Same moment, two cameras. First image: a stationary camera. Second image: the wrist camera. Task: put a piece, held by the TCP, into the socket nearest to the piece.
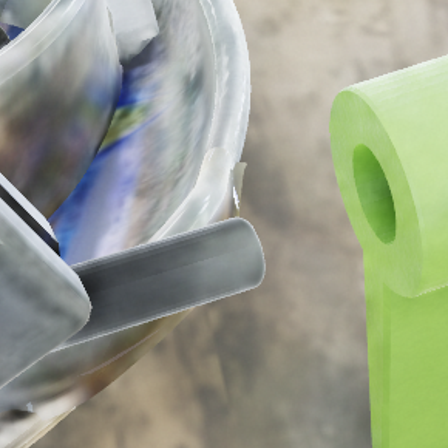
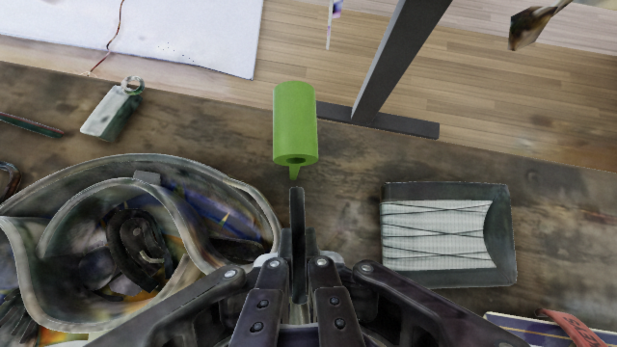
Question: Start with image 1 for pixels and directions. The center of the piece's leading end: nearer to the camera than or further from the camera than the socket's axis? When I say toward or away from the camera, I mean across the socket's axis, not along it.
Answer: further

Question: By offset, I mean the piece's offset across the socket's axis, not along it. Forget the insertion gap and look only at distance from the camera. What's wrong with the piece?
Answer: Too far from the camera.

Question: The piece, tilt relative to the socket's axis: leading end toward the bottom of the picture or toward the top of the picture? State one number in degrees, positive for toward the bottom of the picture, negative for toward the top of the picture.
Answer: 2

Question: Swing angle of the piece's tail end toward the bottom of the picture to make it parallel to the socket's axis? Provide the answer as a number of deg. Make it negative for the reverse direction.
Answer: 2

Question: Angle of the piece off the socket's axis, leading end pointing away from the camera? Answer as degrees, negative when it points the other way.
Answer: 2

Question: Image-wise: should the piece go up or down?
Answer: Up

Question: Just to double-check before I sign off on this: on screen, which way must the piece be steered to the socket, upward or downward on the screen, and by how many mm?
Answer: Upward, 2.0 mm
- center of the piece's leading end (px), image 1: [255, 249]
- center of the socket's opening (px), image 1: [374, 194]
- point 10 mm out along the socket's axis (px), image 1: [310, 216]
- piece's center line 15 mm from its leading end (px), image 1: [156, 279]
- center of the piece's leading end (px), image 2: [296, 187]
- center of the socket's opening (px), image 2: [295, 160]
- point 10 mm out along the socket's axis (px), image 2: [296, 174]
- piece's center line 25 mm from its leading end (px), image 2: [297, 225]
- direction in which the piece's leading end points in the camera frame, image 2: [-0.04, -0.97, 0.26]
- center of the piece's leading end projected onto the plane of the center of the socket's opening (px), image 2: [295, 161]
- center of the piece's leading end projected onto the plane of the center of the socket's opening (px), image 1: [374, 209]

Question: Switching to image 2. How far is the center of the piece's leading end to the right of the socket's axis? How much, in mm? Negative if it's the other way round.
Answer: 0.0
